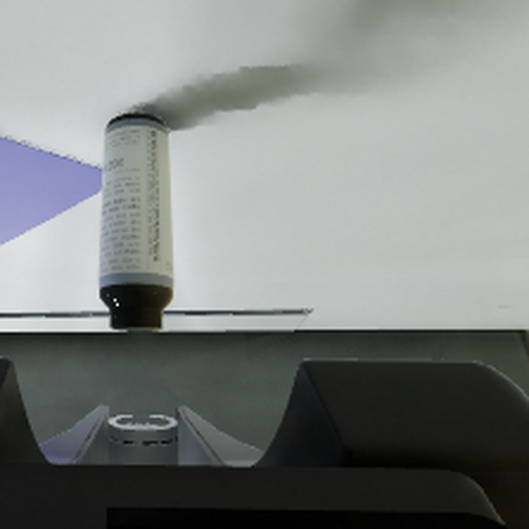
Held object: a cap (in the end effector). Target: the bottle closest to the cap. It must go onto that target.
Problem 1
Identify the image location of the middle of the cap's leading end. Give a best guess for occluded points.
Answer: (143, 421)
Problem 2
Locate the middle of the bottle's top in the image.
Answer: (136, 328)
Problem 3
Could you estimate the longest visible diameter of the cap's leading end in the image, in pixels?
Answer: 71 px
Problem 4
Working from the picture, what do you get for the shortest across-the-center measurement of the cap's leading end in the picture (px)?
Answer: 15 px
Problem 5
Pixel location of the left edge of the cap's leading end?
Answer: (107, 420)
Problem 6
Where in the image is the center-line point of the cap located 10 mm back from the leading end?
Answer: (143, 461)
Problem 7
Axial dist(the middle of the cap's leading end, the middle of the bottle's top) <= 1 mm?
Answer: no
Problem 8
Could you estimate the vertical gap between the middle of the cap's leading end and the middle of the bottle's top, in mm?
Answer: 24 mm
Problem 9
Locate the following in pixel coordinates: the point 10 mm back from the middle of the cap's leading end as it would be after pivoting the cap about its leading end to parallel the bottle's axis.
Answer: (143, 462)
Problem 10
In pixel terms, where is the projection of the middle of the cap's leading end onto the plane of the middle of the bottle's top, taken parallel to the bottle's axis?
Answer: (142, 333)
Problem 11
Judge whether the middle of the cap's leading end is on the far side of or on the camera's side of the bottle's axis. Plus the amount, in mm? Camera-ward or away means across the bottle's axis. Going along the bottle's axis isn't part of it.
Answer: Hard to tell from this view: probably between 2 mm to the far side and 25 mm to the far side. I'd look again from closer, or from another side.
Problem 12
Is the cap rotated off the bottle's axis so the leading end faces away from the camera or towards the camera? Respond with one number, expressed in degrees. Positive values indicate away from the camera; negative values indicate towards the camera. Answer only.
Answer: -9
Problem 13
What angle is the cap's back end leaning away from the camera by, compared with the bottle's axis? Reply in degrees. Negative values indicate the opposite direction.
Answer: 9
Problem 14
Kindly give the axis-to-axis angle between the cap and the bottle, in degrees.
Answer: 9 degrees
